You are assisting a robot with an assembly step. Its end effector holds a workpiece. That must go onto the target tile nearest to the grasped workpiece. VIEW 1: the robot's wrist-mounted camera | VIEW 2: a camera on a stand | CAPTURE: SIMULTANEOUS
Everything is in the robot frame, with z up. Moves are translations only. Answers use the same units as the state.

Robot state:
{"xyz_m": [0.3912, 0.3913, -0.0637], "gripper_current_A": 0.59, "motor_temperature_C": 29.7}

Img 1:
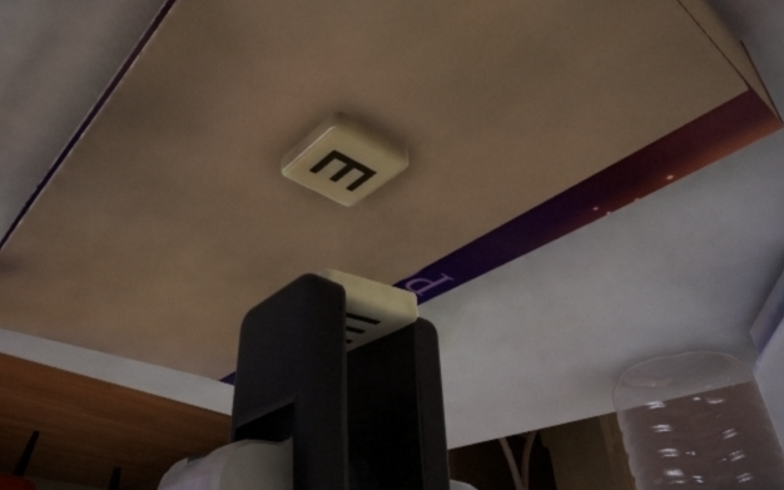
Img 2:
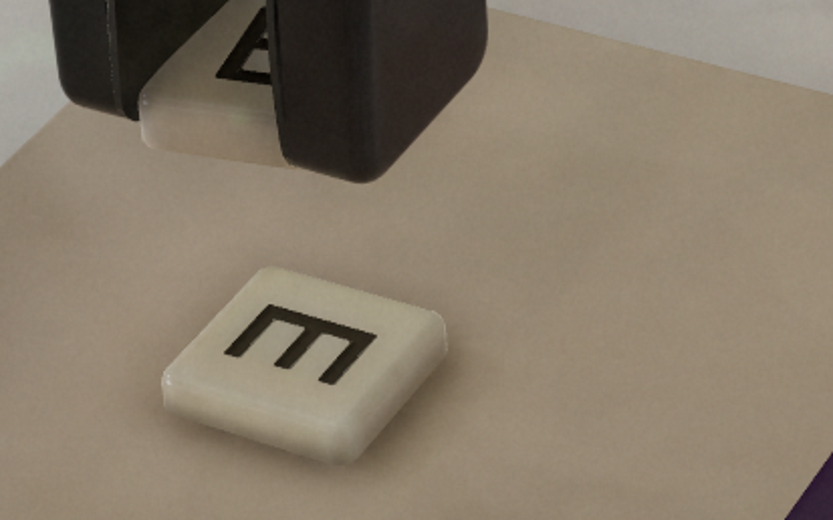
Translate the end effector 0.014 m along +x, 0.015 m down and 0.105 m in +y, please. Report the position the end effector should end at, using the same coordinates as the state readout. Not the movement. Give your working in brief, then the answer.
Now at [0.3912, 0.3913, -0.0637]
Move by [0.0140, 0.1050, -0.0150]
x: 0.3912 + 0.0140 = 0.4052
y: 0.3913 + 0.1050 = 0.4963
z: -0.0637 - 0.0150 = -0.0787
Final answer: [0.4052, 0.4963, -0.0787]

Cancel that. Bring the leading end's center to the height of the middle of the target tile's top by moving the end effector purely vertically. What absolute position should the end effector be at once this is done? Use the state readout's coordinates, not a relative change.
[0.3912, 0.3913, -0.0914]
